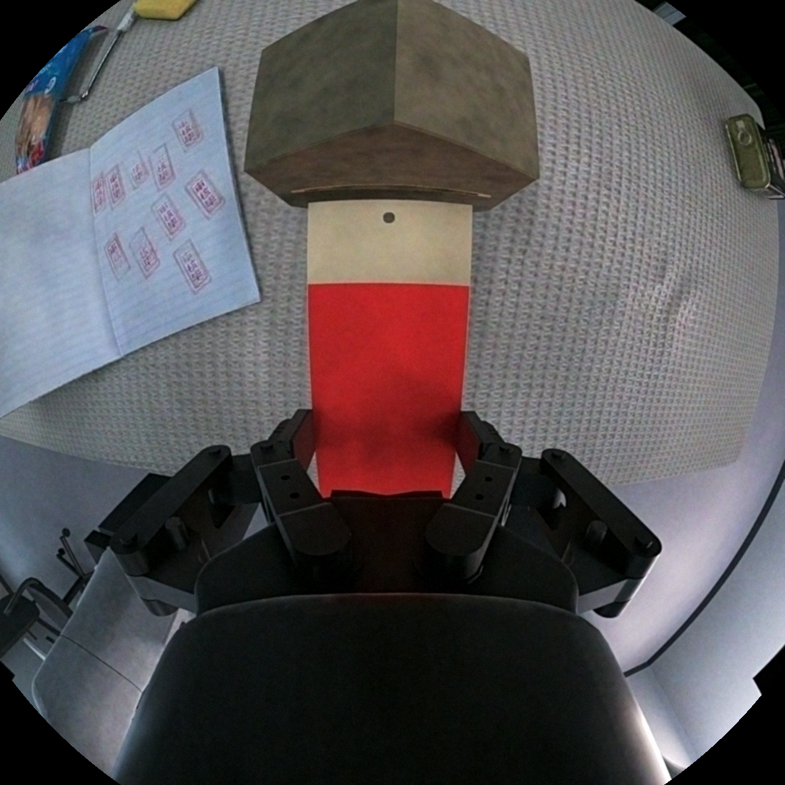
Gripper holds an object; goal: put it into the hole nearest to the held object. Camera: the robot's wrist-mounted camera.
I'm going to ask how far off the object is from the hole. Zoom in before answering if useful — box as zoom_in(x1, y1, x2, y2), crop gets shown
zoom_in(100, 110, 550, 560)
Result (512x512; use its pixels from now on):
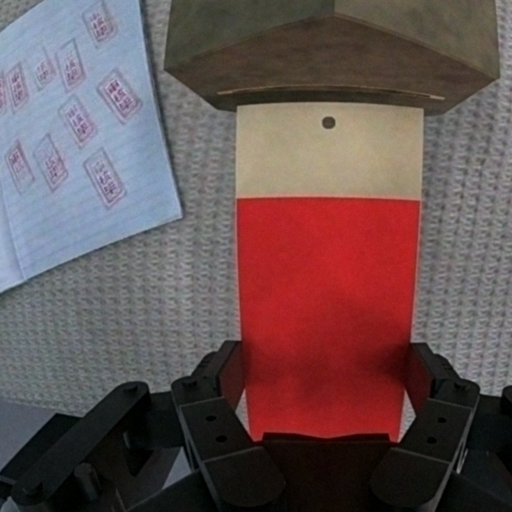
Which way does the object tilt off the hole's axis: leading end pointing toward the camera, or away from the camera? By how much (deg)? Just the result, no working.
0°
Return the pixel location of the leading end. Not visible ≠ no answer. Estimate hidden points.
(330, 102)
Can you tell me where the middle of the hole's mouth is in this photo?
(331, 87)
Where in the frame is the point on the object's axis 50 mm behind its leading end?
(327, 233)
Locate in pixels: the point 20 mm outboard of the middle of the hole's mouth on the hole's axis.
(329, 138)
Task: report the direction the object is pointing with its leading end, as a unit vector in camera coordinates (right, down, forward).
[0.02, -0.95, -0.32]
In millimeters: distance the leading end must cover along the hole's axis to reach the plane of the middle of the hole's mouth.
5.3 mm
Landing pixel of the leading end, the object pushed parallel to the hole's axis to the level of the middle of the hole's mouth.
(330, 88)
